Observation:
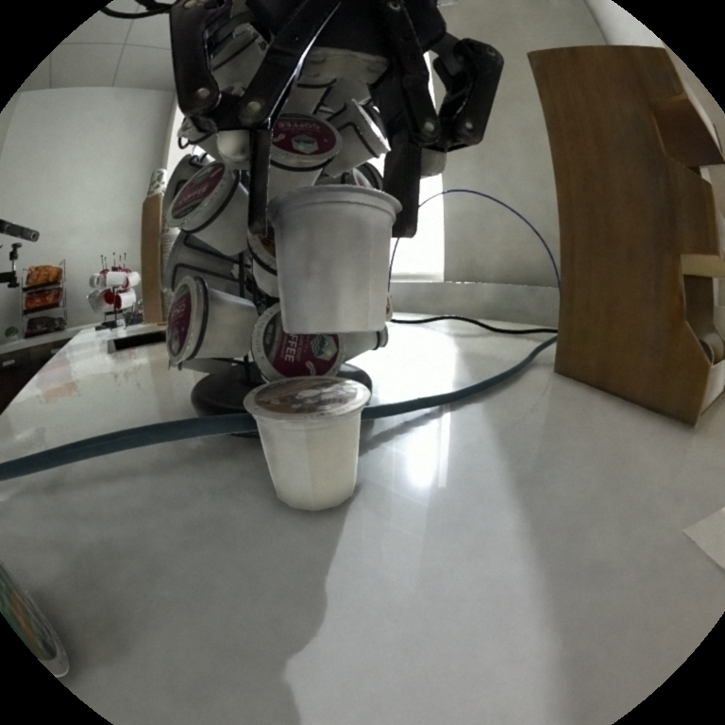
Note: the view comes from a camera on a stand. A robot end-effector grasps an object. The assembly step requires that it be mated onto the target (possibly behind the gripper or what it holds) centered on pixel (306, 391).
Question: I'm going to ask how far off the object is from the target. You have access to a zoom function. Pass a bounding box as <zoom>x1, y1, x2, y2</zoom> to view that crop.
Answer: <zoom>180, 160, 530, 510</zoom>
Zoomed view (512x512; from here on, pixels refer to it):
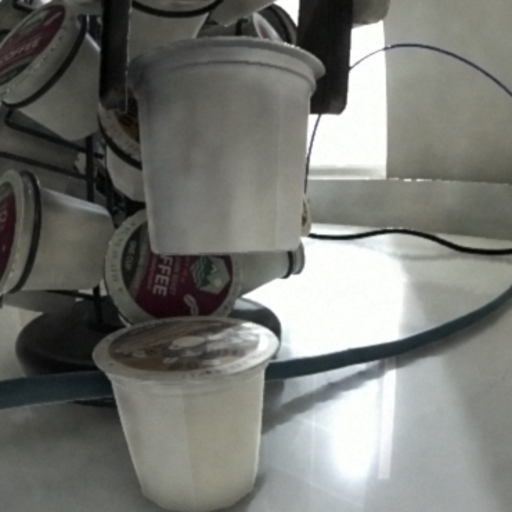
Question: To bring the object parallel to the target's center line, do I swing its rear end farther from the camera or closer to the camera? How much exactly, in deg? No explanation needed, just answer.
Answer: 5° closer
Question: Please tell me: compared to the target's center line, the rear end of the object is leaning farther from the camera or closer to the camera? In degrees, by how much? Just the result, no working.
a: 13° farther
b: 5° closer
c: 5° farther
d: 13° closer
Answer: c
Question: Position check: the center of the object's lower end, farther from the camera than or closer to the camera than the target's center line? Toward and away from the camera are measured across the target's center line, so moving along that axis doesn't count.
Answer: Closer
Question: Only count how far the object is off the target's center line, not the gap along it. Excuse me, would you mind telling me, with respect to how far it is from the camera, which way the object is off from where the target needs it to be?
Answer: Too near the camera
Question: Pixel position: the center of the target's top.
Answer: x=185, y=339
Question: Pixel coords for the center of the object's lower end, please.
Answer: x=226, y=250
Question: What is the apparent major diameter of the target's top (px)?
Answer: 185
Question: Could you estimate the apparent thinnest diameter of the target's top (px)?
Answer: 63
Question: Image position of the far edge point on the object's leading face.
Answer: x=222, y=246
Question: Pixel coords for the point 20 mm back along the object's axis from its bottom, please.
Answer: x=224, y=169
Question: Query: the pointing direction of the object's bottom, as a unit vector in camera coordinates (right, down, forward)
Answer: [0.02, 0.99, 0.16]
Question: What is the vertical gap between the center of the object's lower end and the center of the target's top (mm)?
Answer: 24.4
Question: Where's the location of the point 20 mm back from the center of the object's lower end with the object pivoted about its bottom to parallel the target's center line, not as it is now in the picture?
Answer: x=224, y=169
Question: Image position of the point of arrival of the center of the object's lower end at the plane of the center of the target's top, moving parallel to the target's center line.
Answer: x=229, y=342
